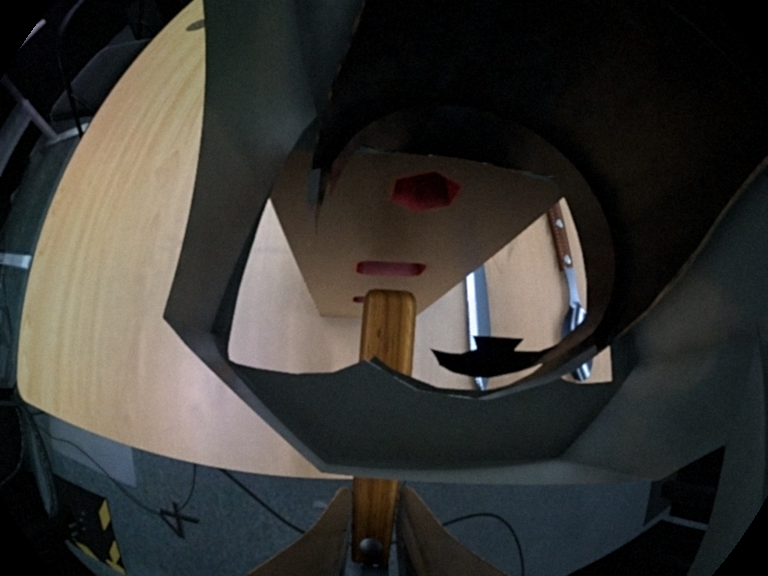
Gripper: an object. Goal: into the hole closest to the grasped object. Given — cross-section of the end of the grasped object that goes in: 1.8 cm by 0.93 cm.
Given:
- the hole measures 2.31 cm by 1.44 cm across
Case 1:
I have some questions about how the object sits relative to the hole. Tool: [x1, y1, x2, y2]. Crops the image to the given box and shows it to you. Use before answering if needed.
[310, 220, 480, 390]
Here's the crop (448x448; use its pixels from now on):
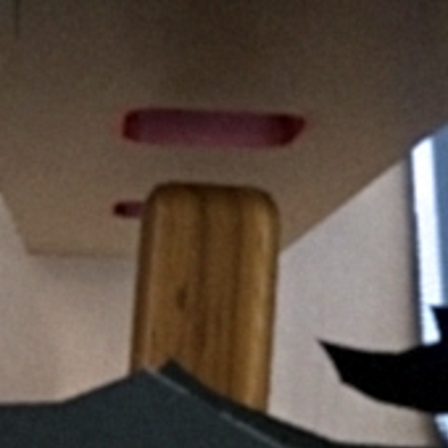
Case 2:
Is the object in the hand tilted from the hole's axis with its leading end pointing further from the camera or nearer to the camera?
further
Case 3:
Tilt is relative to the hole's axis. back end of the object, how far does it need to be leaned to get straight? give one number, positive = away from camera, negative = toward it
+2°
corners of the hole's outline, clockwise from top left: [124, 106], [315, 115], [287, 150], [120, 143]
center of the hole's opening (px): [212, 129]
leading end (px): [213, 185]
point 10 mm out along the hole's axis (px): [212, 206]
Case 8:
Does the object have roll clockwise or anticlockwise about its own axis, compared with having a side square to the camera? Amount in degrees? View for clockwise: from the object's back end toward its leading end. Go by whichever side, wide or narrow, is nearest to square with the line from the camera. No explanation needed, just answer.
0°
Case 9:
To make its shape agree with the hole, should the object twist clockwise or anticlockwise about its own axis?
clockwise
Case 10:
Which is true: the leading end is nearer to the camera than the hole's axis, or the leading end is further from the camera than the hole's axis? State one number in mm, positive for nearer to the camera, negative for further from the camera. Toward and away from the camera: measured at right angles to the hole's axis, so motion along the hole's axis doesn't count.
-5
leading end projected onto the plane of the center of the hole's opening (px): [212, 141]
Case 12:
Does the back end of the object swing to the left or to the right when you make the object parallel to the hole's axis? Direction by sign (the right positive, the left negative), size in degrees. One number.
4
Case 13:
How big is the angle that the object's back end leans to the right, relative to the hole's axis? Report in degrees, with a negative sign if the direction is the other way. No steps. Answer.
-4
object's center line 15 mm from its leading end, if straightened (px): [213, 299]
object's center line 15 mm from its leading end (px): [205, 298]
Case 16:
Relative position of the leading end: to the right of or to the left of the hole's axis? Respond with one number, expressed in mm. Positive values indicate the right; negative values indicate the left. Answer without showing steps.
0
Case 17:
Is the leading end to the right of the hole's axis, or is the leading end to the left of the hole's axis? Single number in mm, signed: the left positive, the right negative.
0
